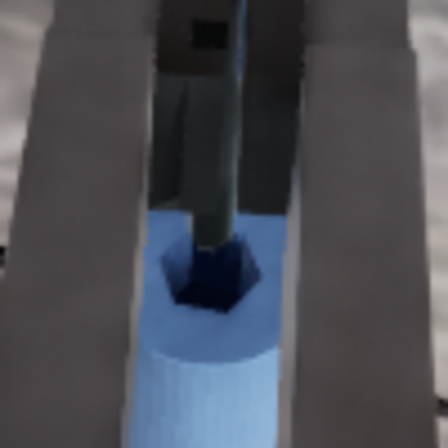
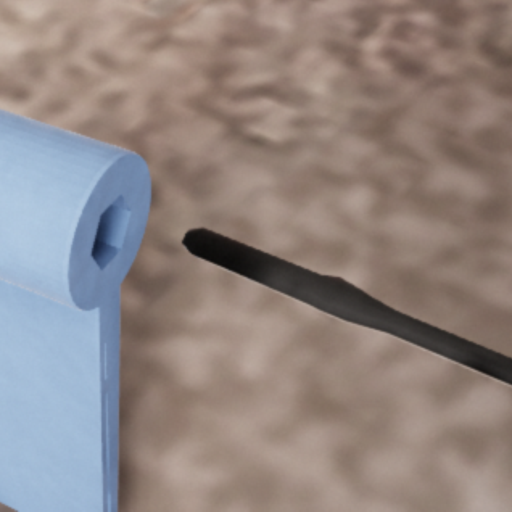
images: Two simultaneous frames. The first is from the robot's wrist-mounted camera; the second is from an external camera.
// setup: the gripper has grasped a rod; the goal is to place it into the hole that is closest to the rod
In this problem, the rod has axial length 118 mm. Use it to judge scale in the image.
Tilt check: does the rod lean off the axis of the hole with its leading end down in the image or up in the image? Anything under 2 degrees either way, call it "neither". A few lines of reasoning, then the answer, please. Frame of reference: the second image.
Leading end at x=186, y=237
30 mm back along its center line: x=436, y=341
If it were straight, that would be at x=439, y=325
The difference has a component of 16.3 px down in the image
At about 9.41 px/mm, that's 16.3 / 9.41 = 1.7 mm
Its back end leans asin(1.7 / 30) = 3° that way, so its leading end points up in the image
=> up
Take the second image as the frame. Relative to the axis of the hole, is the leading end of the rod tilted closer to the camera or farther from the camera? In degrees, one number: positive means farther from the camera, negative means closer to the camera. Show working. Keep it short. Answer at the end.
Leading end at x=186, y=237
30 mm back along its center line: x=436, y=341
If it were straight, that would be at x=439, y=325
The difference has a component of 3.2 px farther from the camera
At about 1.6 px/mm, that's 3.2 / 1.6 = 2.0 mm
Its back end leans asin(2.0 / 30) = 4° that way, so its leading end points closer to the camera
=> -4
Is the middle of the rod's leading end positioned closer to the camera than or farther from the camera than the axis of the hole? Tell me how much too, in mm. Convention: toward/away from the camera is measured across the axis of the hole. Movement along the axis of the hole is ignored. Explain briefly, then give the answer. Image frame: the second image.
The second image: leading end at x=186, y=237, hole at x=111, y=232
The first image: leading end at x=209, y=243, hole at x=209, y=268
Let g be the gap along the axis, d the offset away from the second image's camera, and s the offset downward in the second image
s ≈ -2.5 mm
In the second image it looks 8.4 mm out along the axis: 0.92 g + 0.4 d = 8.4
In the first image it looks -0.2 mm across the axis (right is positive): -0.65 d + 0.76 s = -0.2
Solving: g = 10.3 mm, d = -2.6 mm
=> closer, 2.6 mm
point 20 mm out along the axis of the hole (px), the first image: x=218, y=149
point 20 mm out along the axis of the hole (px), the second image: x=262, y=286
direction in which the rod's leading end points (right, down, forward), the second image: [-0.84, -0.34, 0.42]
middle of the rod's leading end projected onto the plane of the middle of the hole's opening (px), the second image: x=110, y=210
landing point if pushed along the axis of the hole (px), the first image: x=204, y=302
